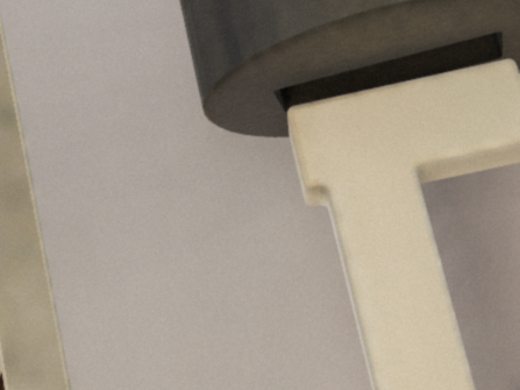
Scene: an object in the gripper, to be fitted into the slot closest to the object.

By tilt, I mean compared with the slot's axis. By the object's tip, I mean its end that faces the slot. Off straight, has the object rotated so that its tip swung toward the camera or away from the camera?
Away from the camera
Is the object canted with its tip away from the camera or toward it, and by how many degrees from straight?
Tip away from the camera, 2°
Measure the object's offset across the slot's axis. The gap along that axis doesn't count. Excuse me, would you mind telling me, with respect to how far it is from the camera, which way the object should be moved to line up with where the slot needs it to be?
Farther from the camera
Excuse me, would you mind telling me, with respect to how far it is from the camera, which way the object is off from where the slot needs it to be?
Too near the camera
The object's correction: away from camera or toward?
Away from the camera.
